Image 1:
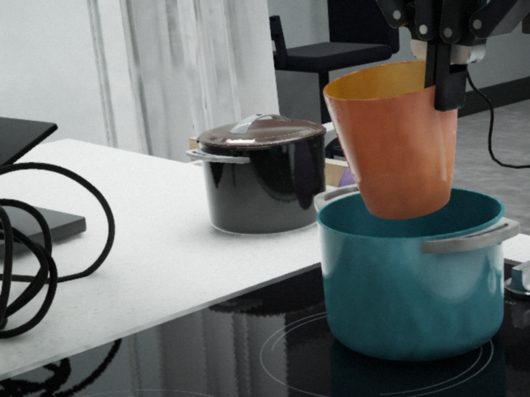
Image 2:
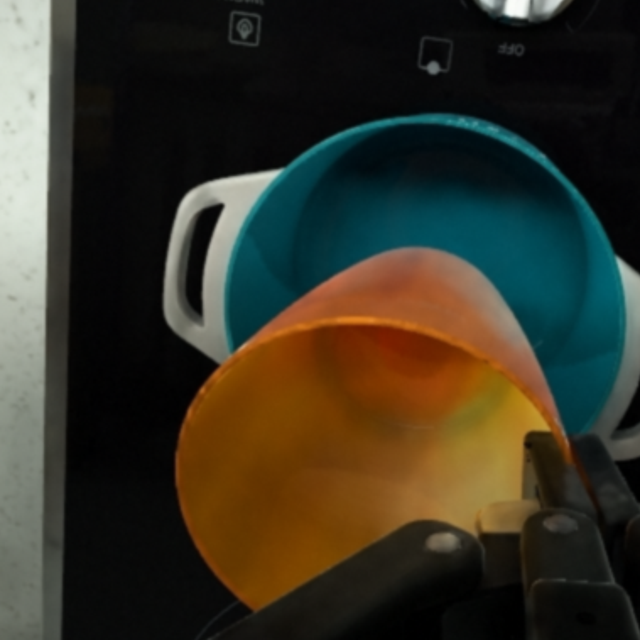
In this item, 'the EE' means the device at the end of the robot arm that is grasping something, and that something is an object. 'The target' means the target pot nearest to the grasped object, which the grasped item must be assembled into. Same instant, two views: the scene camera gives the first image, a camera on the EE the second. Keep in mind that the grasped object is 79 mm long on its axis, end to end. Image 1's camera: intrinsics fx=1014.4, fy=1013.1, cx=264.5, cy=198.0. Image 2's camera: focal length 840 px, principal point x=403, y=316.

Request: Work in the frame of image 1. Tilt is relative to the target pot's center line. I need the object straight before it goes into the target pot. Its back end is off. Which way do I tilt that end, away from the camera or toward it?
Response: Away from the camera.

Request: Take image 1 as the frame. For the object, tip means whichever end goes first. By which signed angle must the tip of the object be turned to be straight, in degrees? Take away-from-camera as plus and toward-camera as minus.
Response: -6°

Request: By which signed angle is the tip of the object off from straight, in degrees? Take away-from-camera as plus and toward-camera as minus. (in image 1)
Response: +6°

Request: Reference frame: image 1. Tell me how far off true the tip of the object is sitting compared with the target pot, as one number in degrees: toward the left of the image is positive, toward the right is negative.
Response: -6°

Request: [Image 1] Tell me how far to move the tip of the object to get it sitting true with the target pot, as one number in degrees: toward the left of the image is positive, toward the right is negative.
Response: 6°
